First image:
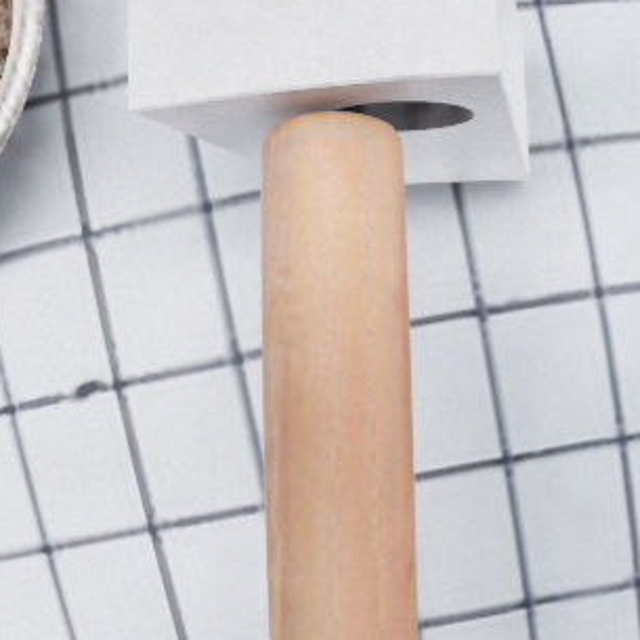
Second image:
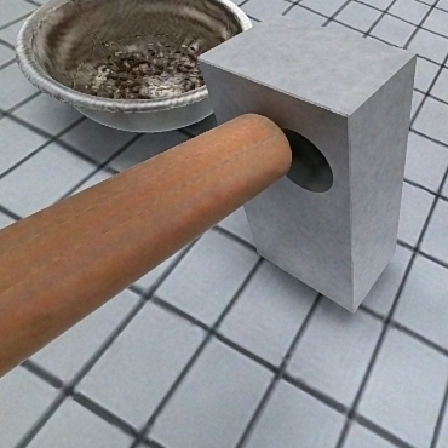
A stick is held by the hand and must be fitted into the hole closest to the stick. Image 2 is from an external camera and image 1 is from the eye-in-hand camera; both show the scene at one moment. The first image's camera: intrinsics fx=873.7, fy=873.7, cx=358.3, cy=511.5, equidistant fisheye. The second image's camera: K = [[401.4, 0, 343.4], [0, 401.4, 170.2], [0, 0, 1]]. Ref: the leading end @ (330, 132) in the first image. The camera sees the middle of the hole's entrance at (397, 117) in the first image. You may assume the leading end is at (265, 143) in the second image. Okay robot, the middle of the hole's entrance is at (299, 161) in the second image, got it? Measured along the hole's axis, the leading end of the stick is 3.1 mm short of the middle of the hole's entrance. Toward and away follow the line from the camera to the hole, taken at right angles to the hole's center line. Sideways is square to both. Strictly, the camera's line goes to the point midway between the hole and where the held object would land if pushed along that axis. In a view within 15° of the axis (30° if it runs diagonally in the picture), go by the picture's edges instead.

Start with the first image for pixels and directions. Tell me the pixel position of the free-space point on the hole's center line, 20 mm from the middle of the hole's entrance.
(400, 216)
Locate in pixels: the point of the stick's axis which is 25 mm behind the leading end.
(333, 252)
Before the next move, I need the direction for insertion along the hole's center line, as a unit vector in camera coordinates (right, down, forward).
[-0.03, -0.97, -0.23]
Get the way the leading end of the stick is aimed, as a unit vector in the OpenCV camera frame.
[-0.03, -1.00, -0.01]
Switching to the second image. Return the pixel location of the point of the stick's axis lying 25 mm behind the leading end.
(213, 174)
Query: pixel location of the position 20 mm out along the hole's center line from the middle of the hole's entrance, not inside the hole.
(261, 196)
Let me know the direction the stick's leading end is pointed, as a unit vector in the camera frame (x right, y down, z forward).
[0.52, -0.44, 0.74]
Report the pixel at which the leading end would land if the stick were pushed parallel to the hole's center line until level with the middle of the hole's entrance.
(271, 139)
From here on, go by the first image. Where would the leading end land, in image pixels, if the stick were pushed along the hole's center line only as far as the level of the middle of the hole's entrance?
(330, 117)
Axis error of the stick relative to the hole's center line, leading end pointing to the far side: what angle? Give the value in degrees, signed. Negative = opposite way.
12.9
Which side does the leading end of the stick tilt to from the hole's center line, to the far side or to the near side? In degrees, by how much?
12.9 deg to the far side
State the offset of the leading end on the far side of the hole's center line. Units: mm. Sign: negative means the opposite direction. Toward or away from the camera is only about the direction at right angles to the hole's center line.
-2.3
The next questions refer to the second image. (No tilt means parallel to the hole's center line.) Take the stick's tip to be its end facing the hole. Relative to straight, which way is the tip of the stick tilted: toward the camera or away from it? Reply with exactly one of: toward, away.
away
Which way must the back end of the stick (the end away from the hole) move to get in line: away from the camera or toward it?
Away from the camera
